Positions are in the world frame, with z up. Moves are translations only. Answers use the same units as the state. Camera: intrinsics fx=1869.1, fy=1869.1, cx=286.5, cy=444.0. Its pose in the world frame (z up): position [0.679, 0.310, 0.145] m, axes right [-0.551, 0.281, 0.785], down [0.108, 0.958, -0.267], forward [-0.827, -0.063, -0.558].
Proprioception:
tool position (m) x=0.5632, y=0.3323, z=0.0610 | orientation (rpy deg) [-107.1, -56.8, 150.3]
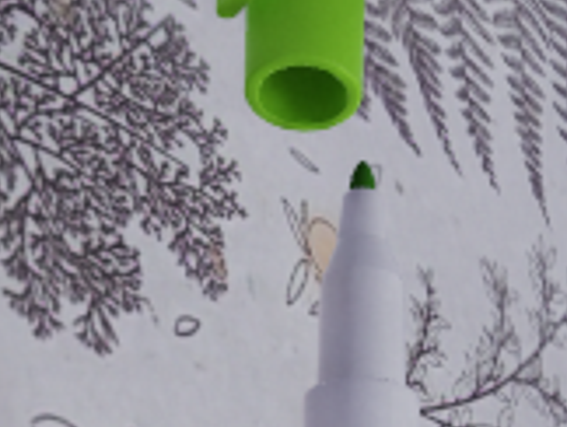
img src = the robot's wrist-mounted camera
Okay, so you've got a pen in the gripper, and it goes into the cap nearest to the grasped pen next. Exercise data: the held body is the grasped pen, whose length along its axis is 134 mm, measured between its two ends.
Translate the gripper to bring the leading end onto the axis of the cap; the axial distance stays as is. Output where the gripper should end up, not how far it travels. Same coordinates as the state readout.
x=0.5664, y=0.3305, z=0.0565
